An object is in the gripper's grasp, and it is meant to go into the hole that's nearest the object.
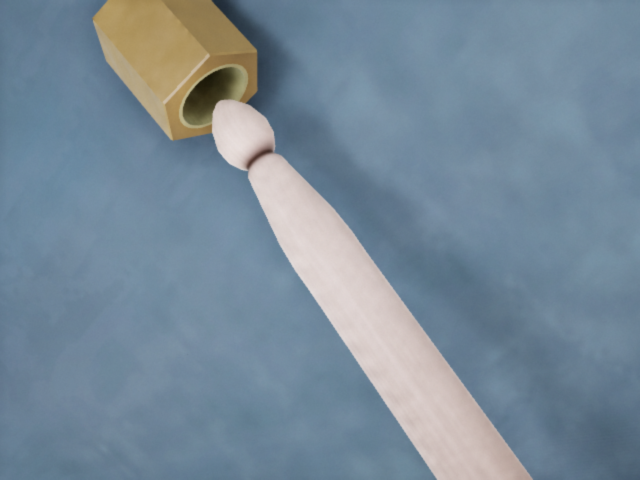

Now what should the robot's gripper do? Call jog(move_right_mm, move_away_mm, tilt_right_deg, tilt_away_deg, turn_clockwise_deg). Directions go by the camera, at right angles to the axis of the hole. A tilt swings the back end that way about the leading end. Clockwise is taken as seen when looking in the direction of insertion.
jog(-0.1, 1.6, 5, 4, 0)
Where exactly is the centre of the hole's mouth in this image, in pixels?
[214, 97]
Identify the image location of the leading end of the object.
[219, 102]
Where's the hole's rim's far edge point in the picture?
[226, 111]
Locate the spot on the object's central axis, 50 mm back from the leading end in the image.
[335, 263]
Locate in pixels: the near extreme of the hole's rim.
[200, 81]
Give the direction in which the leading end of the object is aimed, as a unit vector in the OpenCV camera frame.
[-0.55, -0.77, 0.33]
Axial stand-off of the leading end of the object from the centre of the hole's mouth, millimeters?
3 mm
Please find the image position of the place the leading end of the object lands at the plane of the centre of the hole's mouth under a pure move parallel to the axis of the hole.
[212, 94]
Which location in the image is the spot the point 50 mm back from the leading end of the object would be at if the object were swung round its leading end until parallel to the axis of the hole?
[352, 255]
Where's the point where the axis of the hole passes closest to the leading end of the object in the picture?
[221, 105]
